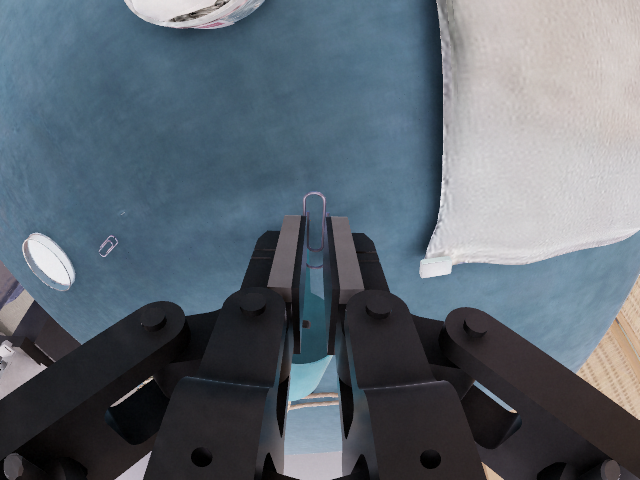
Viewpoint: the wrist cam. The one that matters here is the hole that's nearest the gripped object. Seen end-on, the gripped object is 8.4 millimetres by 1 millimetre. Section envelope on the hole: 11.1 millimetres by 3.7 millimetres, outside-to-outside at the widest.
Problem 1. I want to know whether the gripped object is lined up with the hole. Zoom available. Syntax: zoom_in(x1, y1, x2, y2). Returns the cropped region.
zoom_in(230, 150, 440, 360)
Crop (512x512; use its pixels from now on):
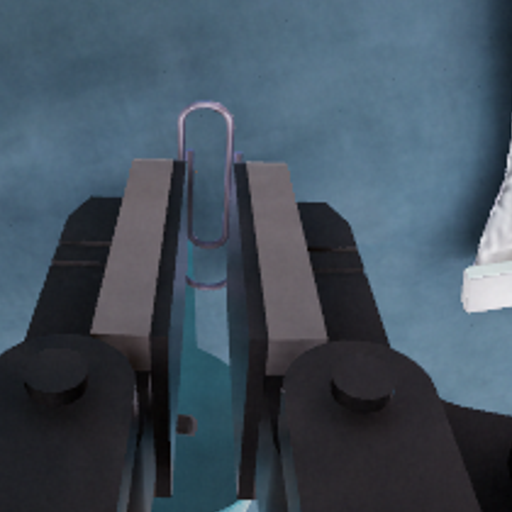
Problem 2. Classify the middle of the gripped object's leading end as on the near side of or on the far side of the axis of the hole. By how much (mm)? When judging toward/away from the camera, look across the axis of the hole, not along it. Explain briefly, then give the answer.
Leading end at [206, 290], hole at [159, 421]
Gap along the axis ≈ 25.0 mm
Pushed straight in, it lands at [176, 397]
Its miss has a component of 27.4 px to the far side
Scale that way ≈ 4.75 px/mm
Offset = 27.4 / 4.75 = 5.8 mm
So: far side, 5.8 mm
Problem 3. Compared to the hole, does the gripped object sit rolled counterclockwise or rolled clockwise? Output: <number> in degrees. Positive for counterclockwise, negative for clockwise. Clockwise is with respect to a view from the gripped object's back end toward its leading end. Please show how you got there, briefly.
Across its leading end, its midline runs from [183, 288] to [228, 291]
Matched to the hole, that would run from [183, 290] to [228, 290]
So it's rolled about 6° clockwise
So: -6
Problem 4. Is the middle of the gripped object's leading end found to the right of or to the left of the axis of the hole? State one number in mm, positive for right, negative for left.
1.6
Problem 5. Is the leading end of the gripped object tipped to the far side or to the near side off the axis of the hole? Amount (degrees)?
near side, 5°
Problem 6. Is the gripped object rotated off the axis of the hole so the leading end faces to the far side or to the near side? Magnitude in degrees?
near side, 5°
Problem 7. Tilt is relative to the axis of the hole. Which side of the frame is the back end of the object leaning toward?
Left
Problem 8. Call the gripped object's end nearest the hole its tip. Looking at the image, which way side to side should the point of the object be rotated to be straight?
Left
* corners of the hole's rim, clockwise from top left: [125, 407], [193, 416], [193, 434], [124, 425]
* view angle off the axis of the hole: 37°
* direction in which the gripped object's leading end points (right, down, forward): [-0.03, 0.86, 0.50]
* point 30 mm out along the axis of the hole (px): [194, 288]
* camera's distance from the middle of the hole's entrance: 11.8 cm
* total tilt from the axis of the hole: 13°
